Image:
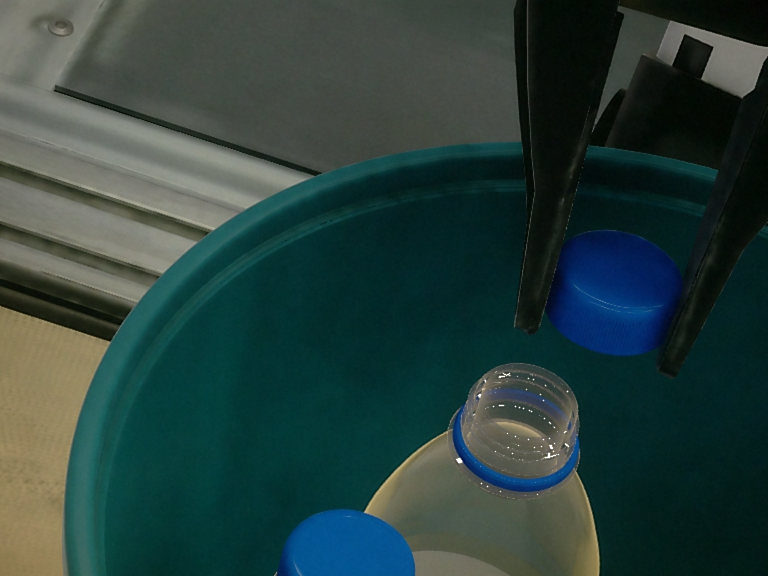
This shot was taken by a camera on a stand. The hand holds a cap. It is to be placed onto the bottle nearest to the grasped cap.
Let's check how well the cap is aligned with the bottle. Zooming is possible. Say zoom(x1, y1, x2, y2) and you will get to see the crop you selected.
zoom(388, 170, 768, 550)
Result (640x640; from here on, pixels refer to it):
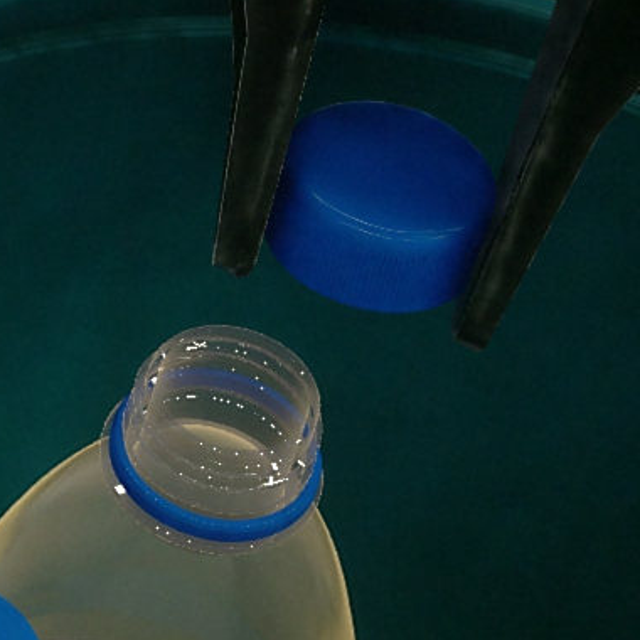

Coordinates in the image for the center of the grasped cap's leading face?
(370, 236)

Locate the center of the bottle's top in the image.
(234, 389)

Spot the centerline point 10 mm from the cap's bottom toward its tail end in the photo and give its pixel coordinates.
(386, 182)

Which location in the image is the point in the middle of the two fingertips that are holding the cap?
(355, 299)

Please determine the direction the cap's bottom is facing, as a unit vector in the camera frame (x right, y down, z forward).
[-0.16, 0.74, 0.65]

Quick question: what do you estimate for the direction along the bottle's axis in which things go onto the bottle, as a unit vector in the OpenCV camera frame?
[-0.17, 0.69, 0.70]

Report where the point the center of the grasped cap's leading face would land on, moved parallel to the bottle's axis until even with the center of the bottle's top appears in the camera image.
(325, 371)

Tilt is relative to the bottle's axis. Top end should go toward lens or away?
toward

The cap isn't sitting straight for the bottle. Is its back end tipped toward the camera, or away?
Away

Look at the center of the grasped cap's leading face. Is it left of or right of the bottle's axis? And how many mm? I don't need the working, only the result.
right, 11 mm

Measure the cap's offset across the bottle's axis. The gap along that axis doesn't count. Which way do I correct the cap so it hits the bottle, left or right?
left

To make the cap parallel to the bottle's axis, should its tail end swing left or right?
right

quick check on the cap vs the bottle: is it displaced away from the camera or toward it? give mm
away from the camera, 9 mm

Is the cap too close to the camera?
No.

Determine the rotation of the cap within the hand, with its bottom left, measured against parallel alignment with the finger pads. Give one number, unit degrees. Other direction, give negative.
-2
